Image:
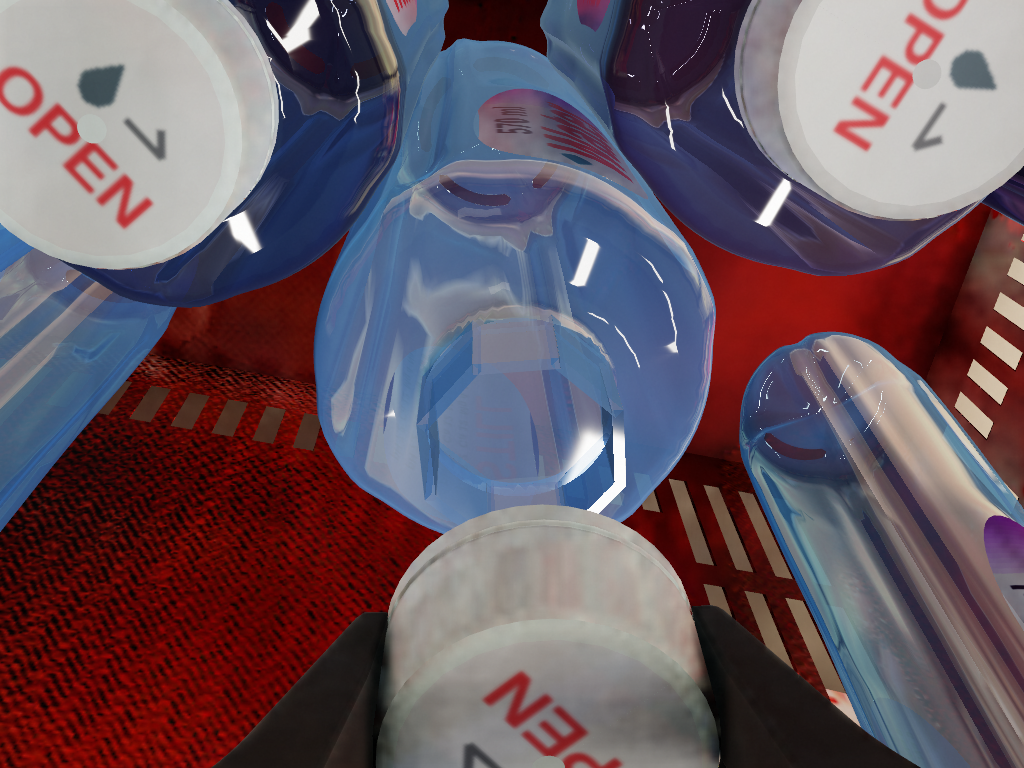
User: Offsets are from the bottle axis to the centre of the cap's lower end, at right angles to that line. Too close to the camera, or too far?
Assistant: Too far.

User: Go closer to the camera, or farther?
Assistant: Closer.

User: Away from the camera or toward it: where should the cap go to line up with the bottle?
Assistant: Toward it
